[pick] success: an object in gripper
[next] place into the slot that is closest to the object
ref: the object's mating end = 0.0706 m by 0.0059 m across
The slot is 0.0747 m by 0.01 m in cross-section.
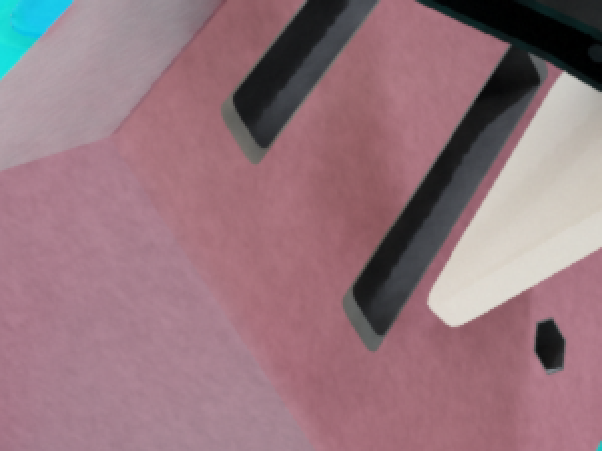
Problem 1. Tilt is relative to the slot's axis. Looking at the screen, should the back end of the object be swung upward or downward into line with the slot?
downward
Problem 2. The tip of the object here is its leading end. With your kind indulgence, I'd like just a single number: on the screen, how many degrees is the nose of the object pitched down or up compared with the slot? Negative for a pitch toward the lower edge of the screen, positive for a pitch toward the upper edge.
-15°
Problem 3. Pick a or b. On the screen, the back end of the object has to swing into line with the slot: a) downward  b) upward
a
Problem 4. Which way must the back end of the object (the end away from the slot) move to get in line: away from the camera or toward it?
Away from the camera
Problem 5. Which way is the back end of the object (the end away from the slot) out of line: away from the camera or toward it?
Toward it
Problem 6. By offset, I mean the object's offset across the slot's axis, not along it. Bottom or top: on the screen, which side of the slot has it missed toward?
bottom
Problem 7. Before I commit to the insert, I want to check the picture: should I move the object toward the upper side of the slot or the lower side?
Move it toward the upper side in the picture.
